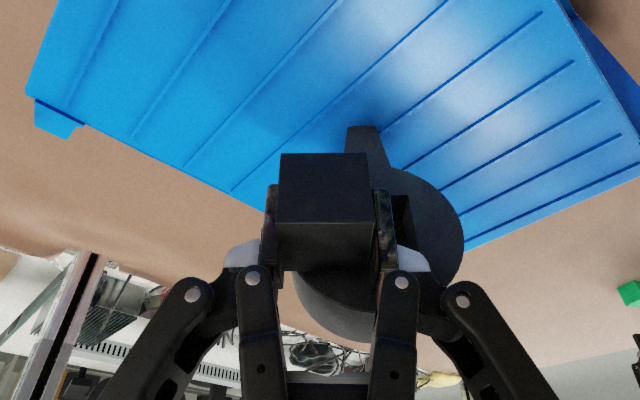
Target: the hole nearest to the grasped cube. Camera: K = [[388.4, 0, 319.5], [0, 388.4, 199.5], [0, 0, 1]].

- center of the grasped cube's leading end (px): (324, 236)
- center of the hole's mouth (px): (373, 227)
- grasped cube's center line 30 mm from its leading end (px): (324, 193)
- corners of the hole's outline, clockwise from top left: (331, 197), (408, 194), (421, 262), (333, 265)
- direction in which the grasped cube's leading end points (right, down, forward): [0.01, 0.63, 0.78]
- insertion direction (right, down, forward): [0.04, 0.62, 0.78]
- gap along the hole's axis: 2.0 mm
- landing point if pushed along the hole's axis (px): (324, 238)
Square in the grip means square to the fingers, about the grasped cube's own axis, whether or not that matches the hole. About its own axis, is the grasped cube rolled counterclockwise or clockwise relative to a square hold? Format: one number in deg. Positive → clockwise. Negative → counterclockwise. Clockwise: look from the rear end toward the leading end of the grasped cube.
-1
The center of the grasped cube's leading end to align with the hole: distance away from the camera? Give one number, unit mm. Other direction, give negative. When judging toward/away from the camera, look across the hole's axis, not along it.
7.2
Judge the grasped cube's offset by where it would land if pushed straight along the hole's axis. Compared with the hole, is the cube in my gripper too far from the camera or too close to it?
It's too close to the camera.
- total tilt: 2°
